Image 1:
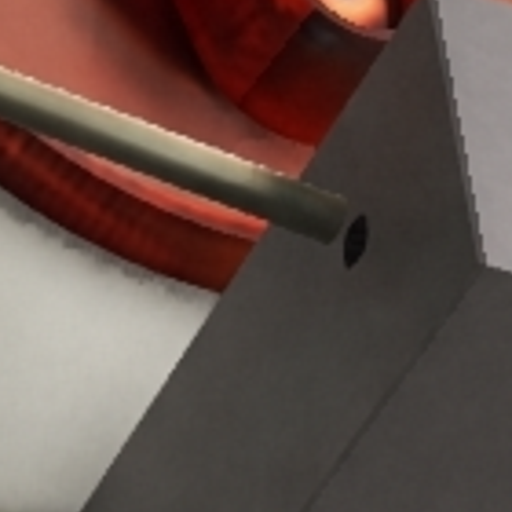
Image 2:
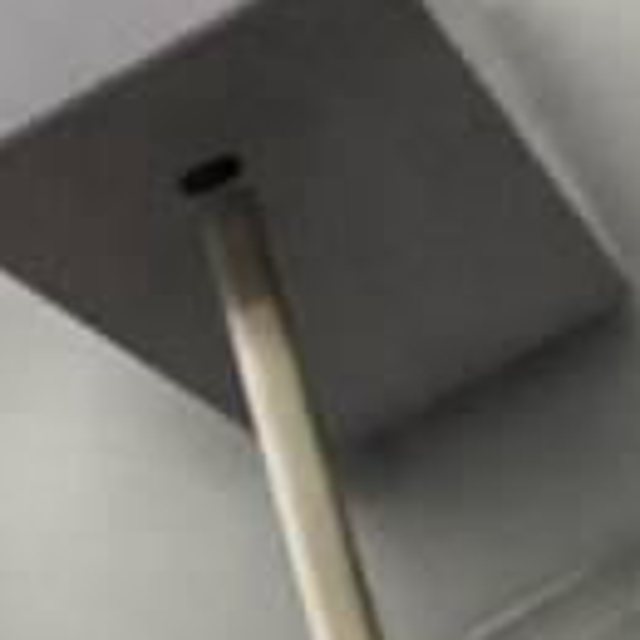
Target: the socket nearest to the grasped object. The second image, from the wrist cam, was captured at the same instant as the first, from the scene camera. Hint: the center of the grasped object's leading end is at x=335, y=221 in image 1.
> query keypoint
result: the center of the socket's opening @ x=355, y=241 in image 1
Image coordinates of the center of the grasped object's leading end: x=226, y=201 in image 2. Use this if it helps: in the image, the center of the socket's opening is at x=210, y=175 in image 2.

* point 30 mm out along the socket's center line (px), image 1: x=69, y=164
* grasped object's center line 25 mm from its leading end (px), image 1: x=98, y=130
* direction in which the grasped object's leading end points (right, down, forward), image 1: [0.89, 0.31, 0.34]
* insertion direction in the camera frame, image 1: [0.90, 0.21, 0.39]
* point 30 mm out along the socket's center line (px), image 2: x=375, y=577
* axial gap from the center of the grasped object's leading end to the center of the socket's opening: 3.5 mm
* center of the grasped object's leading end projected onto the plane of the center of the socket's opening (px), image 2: x=208, y=159
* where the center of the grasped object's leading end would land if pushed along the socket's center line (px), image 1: x=368, y=230
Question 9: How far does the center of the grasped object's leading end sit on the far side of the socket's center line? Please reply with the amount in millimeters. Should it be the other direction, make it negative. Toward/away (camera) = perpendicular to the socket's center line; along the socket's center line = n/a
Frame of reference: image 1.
-2.3
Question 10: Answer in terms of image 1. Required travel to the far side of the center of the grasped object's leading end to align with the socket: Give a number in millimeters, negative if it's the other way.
2.3
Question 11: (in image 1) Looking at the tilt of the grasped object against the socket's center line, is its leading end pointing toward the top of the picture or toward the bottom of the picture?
down
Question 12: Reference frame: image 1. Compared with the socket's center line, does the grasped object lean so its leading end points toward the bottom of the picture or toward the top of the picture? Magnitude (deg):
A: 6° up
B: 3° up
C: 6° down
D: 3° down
C
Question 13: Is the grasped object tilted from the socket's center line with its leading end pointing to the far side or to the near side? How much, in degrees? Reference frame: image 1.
near side, 4°
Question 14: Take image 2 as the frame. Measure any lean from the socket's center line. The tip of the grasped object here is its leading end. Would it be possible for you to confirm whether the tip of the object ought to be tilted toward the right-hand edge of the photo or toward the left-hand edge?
It ought to be tilted toward the left-hand edge.
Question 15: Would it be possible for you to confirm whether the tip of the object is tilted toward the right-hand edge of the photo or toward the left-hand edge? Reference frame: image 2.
It is tilted toward the right-hand edge.
